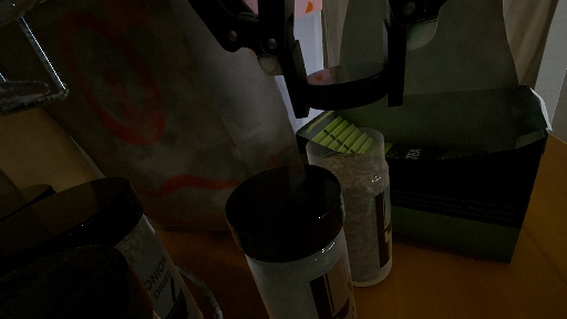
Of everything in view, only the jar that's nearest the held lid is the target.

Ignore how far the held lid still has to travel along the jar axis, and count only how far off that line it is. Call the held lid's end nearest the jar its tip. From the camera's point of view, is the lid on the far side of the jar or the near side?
The far side
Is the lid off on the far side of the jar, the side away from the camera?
Yes
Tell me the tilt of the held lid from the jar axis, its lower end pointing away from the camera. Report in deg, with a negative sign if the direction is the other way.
4
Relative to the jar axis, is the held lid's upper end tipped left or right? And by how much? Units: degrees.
Right, 1 degree
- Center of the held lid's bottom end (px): (345, 95)
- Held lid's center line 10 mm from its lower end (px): (343, 77)
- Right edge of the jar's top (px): (387, 161)
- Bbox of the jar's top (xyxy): [308, 148, 387, 186]
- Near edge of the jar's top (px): (348, 186)
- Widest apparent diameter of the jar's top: 79 px
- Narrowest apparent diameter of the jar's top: 37 px
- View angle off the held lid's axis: 73 degrees
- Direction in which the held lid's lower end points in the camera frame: [0.21, 0.85, 0.49]
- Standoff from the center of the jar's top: 32.7 mm
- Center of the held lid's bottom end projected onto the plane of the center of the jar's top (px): (350, 147)
